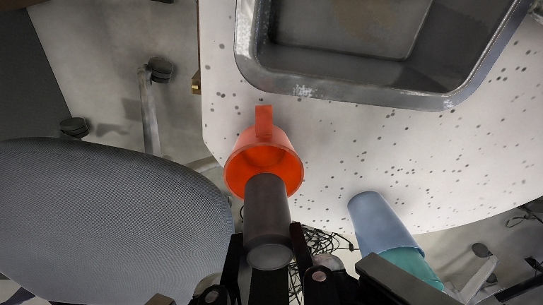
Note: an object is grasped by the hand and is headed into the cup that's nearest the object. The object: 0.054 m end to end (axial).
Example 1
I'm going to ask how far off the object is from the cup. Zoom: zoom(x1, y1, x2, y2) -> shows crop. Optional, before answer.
zoom(180, 110, 370, 300)
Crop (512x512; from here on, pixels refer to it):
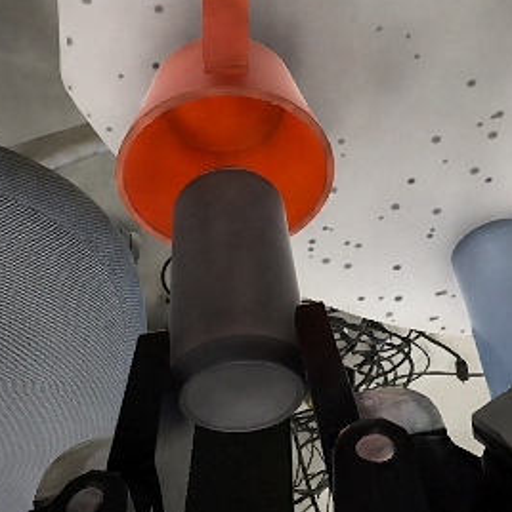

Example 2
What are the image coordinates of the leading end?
[228, 201]

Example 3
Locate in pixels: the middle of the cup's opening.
[226, 180]

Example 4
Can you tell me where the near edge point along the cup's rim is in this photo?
[222, 95]

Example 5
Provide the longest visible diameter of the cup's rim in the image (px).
203 px

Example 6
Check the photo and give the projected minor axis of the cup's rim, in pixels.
154 px

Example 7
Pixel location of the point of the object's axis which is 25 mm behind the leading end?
[233, 277]

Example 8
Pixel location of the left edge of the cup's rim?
[124, 184]

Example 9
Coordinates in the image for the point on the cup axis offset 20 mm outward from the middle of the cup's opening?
[228, 235]

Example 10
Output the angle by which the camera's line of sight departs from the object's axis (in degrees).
42°

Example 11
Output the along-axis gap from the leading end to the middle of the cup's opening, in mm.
8.3 mm

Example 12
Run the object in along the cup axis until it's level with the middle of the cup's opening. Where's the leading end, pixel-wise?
[227, 180]

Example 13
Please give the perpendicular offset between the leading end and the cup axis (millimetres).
0.3 mm
